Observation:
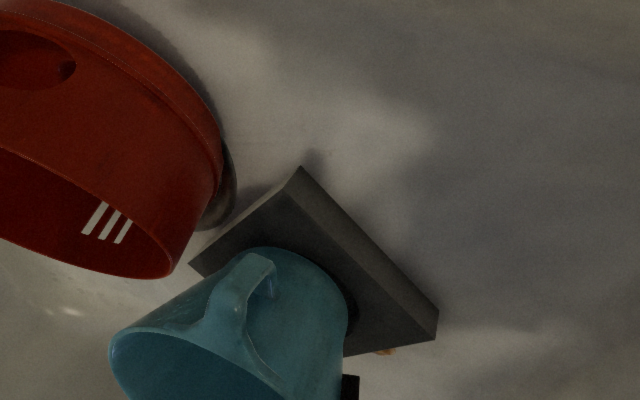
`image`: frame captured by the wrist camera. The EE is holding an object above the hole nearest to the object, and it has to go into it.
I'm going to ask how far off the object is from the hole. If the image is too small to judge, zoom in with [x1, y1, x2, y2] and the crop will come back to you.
[150, 130, 420, 400]
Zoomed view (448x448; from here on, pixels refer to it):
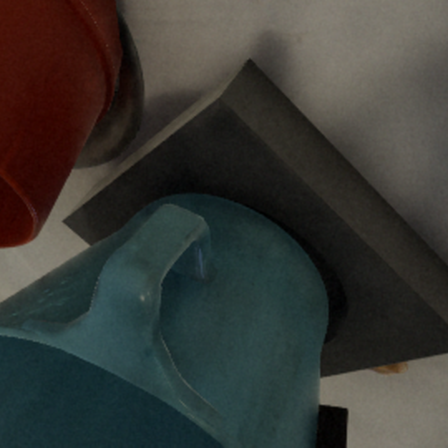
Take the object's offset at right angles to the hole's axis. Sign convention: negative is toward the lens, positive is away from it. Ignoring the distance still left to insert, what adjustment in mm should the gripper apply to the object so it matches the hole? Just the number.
5
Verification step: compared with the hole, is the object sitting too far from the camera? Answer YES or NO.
NO
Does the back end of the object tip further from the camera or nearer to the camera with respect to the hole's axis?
Nearer
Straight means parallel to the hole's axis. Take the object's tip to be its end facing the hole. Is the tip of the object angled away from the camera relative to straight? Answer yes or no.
yes
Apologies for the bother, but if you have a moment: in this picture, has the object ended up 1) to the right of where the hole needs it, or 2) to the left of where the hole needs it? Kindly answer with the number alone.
2
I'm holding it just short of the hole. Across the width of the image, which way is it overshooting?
To the left.
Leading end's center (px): (227, 275)
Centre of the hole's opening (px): (239, 278)
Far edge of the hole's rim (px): (213, 325)
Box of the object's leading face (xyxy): [136, 190, 329, 349]
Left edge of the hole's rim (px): (142, 223)
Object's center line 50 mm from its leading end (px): (142, 420)
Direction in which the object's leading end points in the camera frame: [0.35, -0.50, 0.79]
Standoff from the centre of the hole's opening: 4 mm
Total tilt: 6°
